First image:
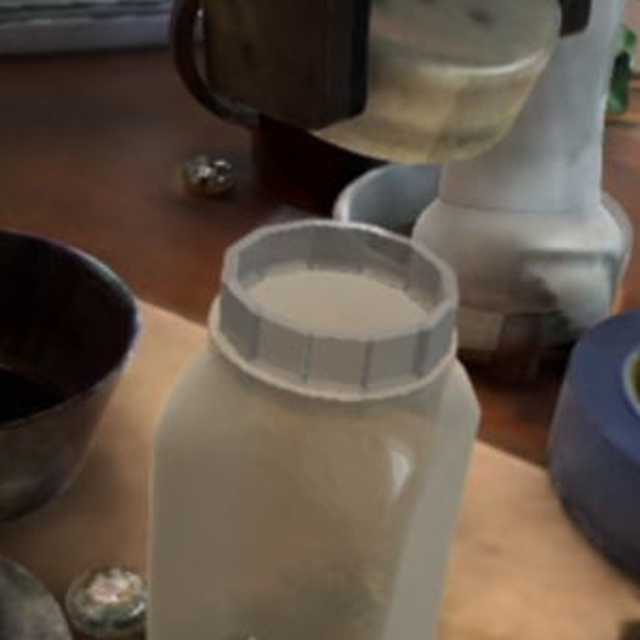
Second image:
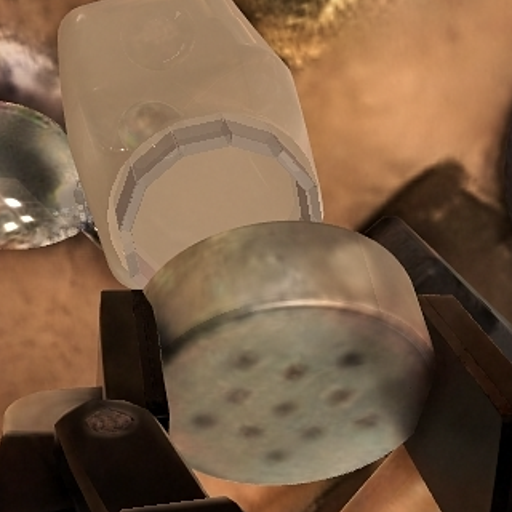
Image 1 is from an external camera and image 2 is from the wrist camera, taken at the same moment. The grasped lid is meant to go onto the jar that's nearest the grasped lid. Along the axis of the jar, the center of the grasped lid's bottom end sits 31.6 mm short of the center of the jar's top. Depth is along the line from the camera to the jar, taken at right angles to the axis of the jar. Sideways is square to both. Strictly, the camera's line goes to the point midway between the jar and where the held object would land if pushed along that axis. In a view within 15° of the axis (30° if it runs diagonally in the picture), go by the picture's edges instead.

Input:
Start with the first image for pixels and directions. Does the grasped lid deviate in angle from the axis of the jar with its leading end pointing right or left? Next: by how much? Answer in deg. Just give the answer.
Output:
left, 13 degrees
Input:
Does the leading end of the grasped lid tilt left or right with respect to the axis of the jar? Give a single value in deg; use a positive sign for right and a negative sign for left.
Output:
-13
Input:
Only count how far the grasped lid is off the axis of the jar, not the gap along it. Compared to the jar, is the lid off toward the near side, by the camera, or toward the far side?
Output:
Toward the far side, 1.7 mm.
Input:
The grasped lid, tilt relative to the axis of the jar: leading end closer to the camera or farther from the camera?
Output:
farther
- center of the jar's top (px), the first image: (340, 274)
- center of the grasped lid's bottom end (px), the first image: (372, 63)
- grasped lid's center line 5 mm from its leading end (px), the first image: (384, 32)
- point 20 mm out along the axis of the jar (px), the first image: (356, 148)
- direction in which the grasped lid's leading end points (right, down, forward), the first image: [-0.26, 0.61, 0.74]
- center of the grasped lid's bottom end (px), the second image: (271, 317)
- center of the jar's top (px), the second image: (222, 232)
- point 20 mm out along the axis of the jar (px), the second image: (244, 285)
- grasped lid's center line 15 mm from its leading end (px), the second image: (286, 399)
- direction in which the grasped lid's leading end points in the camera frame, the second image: [-0.01, -0.63, 0.78]
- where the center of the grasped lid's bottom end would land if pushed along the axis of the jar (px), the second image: (232, 228)
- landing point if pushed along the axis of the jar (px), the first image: (344, 269)
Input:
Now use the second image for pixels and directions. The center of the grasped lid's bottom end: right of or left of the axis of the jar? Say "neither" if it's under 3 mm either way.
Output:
neither
